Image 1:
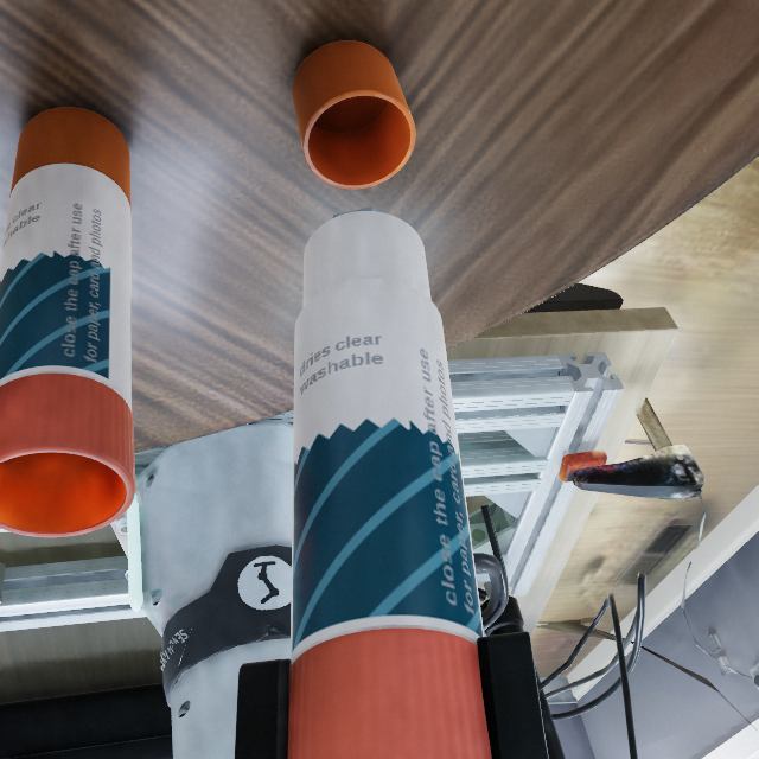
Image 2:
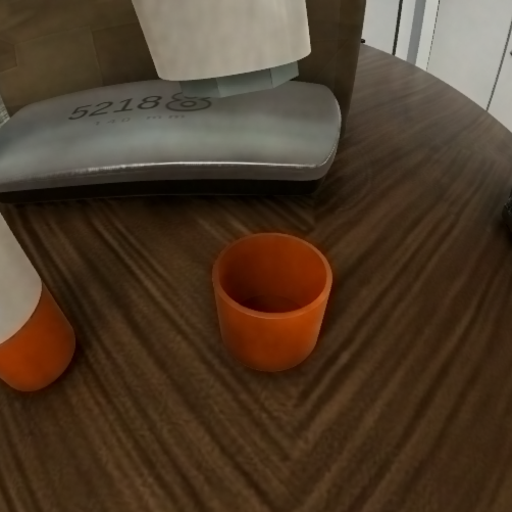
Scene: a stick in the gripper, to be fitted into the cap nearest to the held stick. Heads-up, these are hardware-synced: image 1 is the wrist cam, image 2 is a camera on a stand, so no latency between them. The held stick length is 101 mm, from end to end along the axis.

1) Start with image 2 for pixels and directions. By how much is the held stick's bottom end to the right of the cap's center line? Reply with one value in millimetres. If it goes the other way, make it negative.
-5.9

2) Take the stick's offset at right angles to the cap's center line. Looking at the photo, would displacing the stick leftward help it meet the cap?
No

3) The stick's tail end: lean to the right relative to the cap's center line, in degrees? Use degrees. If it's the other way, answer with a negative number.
-8

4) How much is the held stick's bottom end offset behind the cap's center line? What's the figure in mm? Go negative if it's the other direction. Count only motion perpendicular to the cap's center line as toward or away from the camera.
5.0

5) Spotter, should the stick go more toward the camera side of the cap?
Yes

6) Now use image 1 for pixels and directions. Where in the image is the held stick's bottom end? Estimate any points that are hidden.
(363,245)

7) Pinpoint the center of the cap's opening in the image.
(359,142)

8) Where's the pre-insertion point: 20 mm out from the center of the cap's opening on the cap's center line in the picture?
(375,195)

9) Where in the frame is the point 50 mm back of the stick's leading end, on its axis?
(375,455)

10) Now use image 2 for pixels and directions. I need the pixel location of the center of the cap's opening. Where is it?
(272,270)

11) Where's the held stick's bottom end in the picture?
(237,77)

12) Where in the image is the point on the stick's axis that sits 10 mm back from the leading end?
(225,21)

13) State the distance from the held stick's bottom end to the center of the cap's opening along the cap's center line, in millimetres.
40.8 mm

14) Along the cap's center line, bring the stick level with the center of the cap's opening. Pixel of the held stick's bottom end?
(245,254)

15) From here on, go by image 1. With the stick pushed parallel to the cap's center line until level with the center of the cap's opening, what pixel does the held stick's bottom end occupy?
(332,127)
